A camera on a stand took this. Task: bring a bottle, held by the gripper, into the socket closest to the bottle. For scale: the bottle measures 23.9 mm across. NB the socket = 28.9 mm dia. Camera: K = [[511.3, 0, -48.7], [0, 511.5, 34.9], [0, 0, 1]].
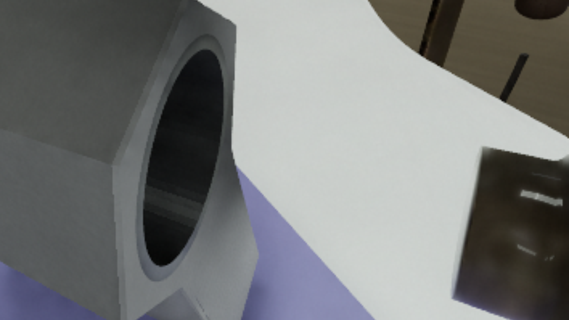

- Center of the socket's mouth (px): (189, 156)
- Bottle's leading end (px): (466, 221)
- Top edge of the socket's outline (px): (212, 51)
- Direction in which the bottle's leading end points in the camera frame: [-0.71, -0.15, 0.69]
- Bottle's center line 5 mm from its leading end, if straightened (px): (538, 240)
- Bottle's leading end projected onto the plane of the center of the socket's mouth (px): (198, 148)

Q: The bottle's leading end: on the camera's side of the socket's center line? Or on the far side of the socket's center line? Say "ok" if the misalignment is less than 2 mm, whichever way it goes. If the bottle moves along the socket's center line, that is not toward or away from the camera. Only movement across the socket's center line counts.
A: Far side

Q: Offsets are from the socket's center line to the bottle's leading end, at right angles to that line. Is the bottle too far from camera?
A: Yes

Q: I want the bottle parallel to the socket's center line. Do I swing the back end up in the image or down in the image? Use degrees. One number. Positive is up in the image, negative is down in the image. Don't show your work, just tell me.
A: +1

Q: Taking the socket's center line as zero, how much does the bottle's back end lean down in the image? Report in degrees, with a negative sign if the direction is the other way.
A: +1

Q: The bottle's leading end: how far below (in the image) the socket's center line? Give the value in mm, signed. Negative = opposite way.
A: -1

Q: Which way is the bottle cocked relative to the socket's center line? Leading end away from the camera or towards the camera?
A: Away
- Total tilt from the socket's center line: 2 deg
